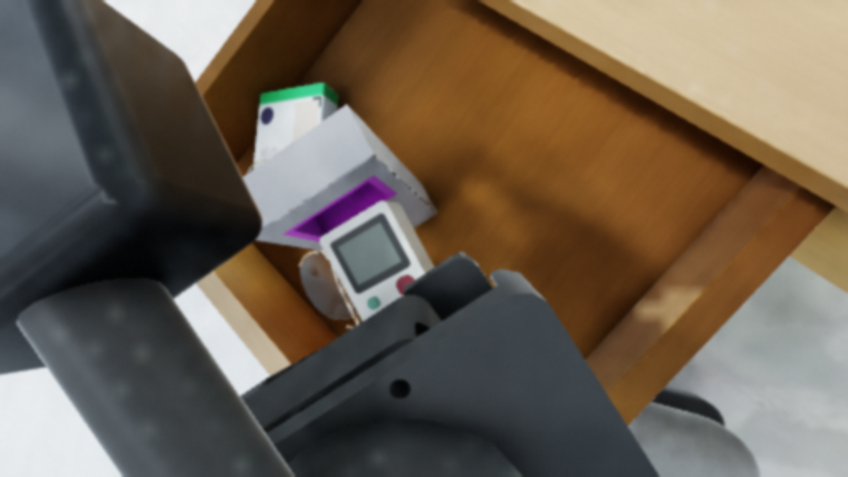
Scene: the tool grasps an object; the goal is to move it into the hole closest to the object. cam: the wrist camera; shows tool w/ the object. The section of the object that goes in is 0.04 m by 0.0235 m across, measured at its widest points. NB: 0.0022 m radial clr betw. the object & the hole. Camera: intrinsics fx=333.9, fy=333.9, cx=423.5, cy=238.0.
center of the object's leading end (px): (359, 218)
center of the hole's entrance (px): (344, 212)
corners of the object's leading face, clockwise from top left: (318, 238), (383, 198), (397, 200), (339, 235)
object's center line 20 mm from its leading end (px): (378, 252)
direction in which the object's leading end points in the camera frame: [-0.48, -0.88, 0.03]
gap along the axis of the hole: 0.59 cm
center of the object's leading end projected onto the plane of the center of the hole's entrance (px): (354, 209)
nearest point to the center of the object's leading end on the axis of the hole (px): (348, 222)

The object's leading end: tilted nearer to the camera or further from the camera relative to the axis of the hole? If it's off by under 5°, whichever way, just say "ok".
nearer

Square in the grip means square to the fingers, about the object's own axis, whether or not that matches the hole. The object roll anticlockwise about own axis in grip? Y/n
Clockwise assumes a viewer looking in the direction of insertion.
yes

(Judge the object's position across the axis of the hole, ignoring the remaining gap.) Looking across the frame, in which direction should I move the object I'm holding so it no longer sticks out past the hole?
To the left.

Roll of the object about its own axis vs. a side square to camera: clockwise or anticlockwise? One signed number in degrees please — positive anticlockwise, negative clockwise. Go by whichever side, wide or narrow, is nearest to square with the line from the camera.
20
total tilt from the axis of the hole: 12°
